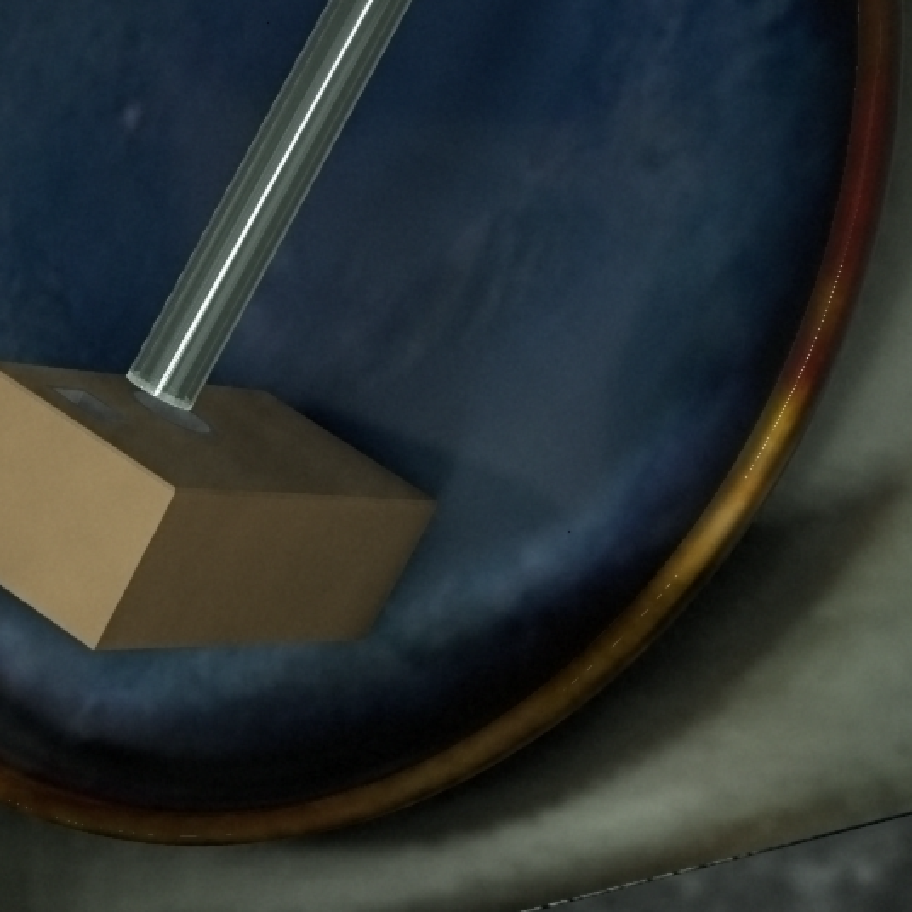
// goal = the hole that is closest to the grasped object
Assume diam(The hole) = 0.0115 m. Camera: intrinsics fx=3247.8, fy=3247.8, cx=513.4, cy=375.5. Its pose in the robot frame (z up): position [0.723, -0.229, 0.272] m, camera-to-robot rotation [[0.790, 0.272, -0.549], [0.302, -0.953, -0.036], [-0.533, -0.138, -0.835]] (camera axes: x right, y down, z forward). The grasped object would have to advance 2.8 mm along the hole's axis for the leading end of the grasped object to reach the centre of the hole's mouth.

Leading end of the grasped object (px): (158, 392)
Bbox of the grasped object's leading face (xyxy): [126, 375, 190, 410]
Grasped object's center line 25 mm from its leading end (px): (245, 230)
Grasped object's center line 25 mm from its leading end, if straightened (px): (241, 230)
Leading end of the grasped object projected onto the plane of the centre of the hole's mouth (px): (149, 410)
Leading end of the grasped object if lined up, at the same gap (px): (181, 394)
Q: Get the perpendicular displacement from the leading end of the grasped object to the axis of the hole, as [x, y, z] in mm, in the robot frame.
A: [-1.4, 0.3, -6.5]
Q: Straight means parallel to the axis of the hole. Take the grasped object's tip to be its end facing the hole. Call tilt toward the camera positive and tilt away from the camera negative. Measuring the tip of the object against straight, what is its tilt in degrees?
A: +4°
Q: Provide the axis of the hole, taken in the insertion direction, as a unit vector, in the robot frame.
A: [-0.21, -0.98, 0.00]
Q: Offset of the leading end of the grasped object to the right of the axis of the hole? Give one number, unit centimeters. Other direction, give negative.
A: -0.29
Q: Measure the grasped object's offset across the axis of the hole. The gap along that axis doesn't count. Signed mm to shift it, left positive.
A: -2.9 mm
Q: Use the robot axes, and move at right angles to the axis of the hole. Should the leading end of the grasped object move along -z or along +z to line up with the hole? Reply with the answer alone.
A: -z
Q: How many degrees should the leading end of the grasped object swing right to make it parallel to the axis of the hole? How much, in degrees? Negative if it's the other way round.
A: 1
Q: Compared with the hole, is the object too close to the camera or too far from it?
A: Too close
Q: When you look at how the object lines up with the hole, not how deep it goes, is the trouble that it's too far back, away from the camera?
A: No
